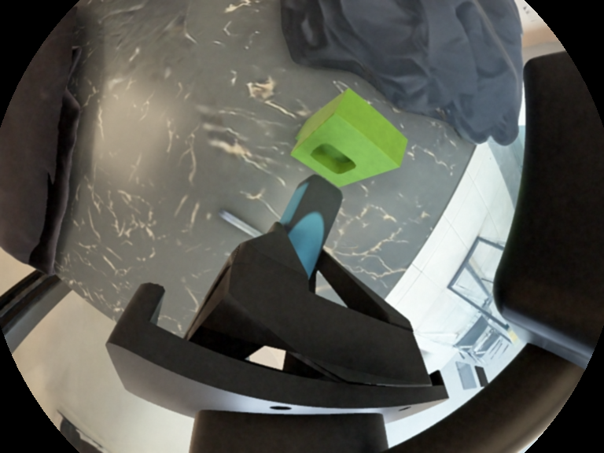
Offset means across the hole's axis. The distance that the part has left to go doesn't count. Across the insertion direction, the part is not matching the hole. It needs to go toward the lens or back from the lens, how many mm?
Toward the lens, 5.0 mm.
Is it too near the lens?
No
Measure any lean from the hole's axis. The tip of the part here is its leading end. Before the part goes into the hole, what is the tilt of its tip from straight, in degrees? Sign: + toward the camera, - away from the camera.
-5°
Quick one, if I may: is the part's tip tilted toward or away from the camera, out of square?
Away
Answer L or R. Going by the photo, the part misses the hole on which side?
R
